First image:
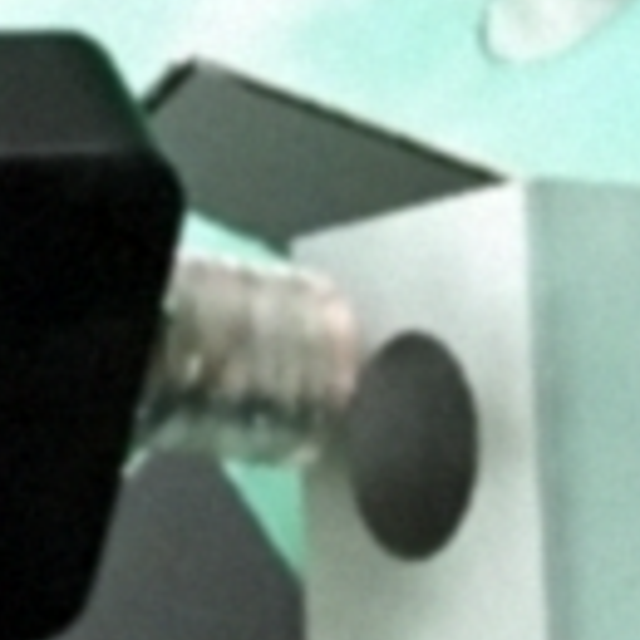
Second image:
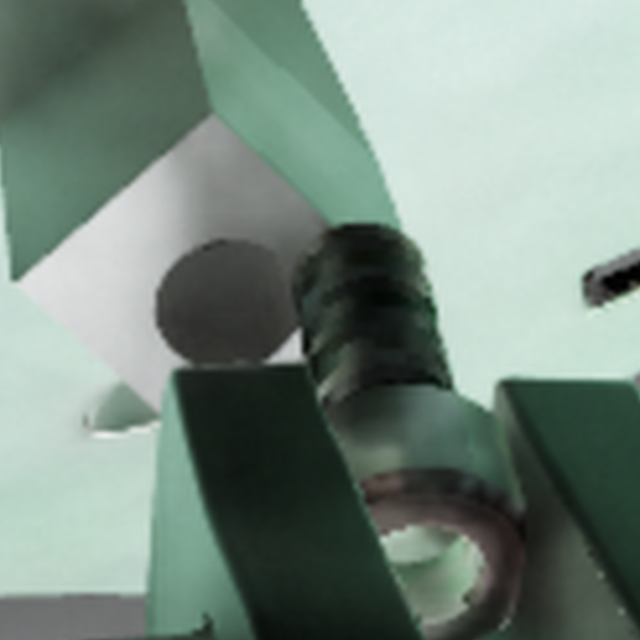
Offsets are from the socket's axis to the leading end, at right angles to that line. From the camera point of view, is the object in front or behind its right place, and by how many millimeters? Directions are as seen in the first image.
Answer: Behind, 7 mm
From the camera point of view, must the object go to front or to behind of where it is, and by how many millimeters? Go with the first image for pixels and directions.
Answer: To front, 7 mm
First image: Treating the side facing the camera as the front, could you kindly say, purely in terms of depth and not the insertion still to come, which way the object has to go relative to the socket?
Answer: Toward the front
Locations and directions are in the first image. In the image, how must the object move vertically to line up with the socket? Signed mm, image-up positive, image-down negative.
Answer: -3 mm
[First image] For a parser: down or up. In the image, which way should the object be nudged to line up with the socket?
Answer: down
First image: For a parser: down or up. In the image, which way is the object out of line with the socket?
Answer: up
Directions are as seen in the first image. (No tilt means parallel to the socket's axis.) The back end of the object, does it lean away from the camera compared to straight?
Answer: No
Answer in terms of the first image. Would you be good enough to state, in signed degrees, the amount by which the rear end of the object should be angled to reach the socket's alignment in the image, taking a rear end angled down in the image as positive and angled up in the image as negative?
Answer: +6°
